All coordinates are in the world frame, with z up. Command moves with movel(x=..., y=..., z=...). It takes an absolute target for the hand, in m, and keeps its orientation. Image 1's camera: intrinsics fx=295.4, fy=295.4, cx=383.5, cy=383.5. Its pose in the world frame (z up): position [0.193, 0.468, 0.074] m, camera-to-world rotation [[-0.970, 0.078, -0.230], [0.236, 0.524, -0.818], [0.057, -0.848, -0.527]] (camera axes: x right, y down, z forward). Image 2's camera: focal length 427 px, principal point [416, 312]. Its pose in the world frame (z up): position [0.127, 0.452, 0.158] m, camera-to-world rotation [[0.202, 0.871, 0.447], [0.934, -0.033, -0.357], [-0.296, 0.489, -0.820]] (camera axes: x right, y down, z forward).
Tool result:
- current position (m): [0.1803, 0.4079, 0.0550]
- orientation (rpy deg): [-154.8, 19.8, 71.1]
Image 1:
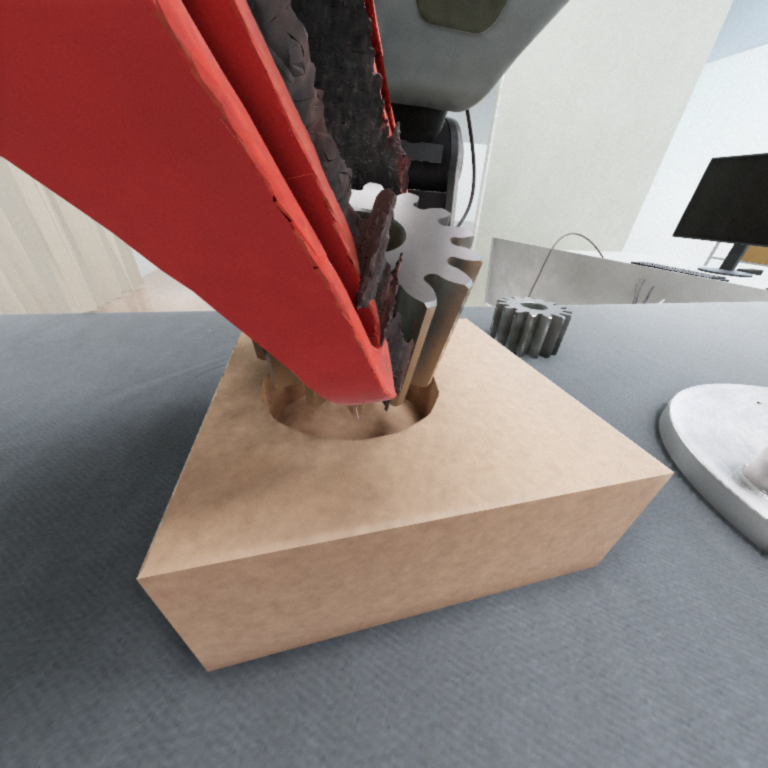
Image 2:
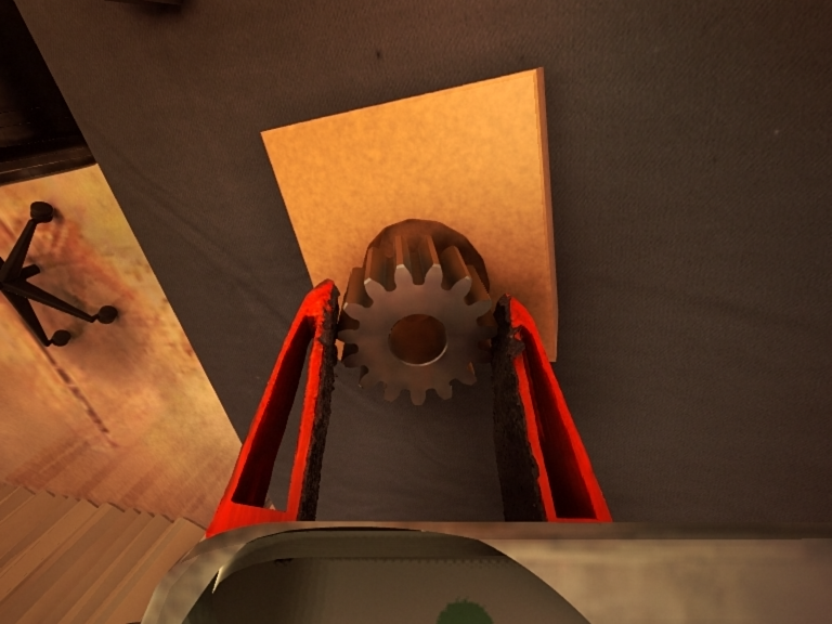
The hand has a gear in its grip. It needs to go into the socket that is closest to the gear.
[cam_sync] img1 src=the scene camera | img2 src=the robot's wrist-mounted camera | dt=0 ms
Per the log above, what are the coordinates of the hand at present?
[0.1803, 0.4079, 0.0550]

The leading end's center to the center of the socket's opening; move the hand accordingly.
movel(x=0.1802, y=0.4076, z=0.0428)

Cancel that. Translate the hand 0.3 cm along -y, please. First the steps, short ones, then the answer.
Now at [0.1803, 0.4079, 0.0550]
Move by [0.0000, -0.0030, 0.0000]
x: 0.1803 + 0.0000 = 0.1803
y: 0.4079 - 0.0030 = 0.4049
z: 0.0550 + 0.0000 = 0.0550
So: movel(x=0.1803, y=0.4049, z=0.0550)
